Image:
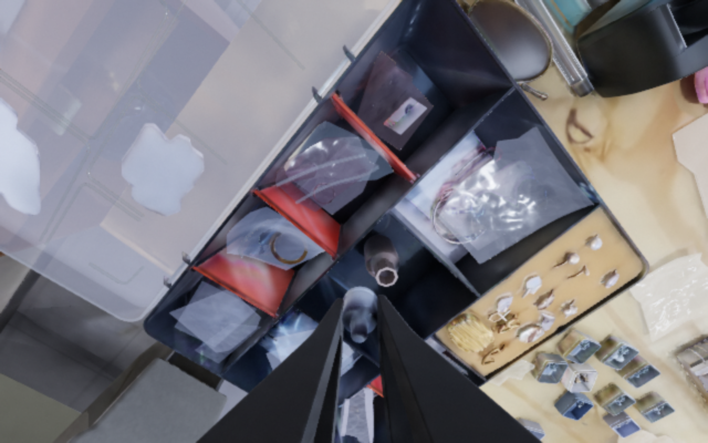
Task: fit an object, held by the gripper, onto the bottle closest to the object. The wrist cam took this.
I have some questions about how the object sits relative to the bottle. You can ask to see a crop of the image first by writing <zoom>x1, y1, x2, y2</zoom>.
<zoom>290, 240, 410, 360</zoom>
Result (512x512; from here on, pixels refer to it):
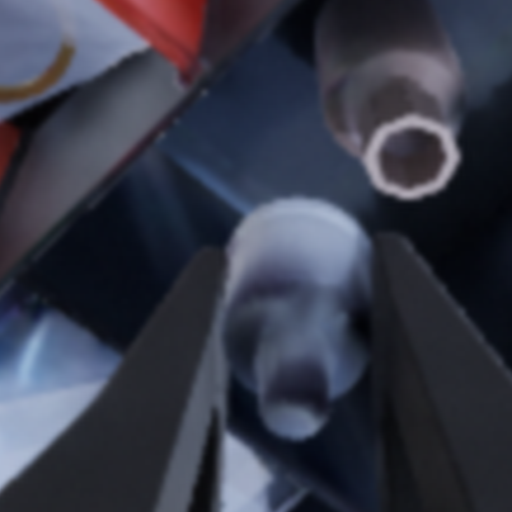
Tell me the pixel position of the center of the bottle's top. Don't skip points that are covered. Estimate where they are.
(410, 158)
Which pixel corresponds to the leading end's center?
(301, 262)
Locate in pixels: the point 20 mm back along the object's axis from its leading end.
(296, 402)
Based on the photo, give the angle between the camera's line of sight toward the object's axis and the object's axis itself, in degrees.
37 deg
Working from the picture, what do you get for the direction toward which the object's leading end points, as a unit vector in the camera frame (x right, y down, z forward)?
[0.05, -0.31, 0.95]
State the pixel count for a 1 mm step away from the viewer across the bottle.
6.5
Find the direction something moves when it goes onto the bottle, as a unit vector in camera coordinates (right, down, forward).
[-0.01, -0.32, 0.95]
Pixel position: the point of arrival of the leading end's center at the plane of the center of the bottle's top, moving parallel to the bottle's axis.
(295, 154)
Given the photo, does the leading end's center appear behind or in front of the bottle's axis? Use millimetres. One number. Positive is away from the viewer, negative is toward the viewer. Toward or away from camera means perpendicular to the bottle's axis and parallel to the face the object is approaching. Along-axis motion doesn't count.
-3
